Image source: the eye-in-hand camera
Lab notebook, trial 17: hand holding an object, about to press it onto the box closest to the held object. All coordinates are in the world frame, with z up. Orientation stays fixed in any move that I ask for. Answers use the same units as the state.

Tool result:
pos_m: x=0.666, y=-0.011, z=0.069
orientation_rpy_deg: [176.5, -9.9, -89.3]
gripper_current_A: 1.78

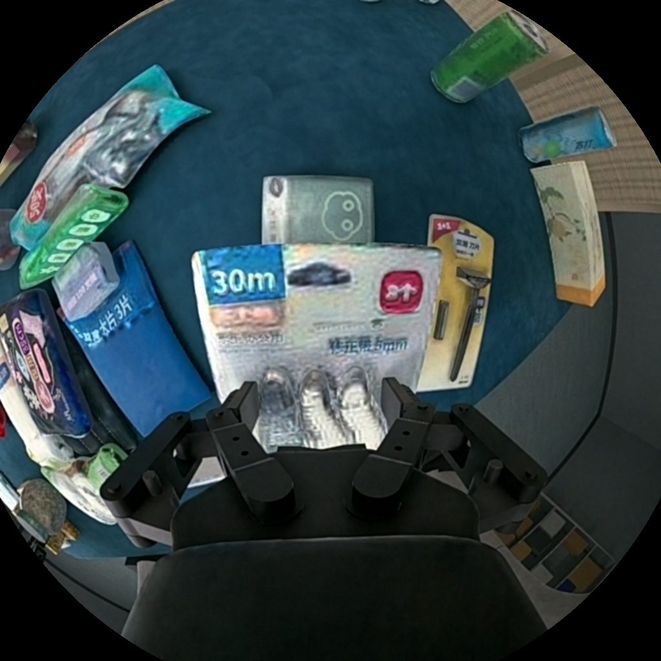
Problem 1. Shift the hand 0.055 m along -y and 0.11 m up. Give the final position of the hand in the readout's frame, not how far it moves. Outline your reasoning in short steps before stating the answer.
Now at x=0.666, y=-0.011, z=0.069
Move by x=0.000, y=-0.055, z=0.110
x: 0.666 + 0.000 = 0.666
y: -0.011 - 0.055 = -0.066
z: 0.069 + 0.110 = 0.179
Answer: x=0.666, y=-0.066, z=0.179
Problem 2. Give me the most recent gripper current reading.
1.78 A
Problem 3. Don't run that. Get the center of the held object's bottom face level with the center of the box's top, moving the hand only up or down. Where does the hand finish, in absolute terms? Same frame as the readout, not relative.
x=0.666, y=-0.011, z=0.041
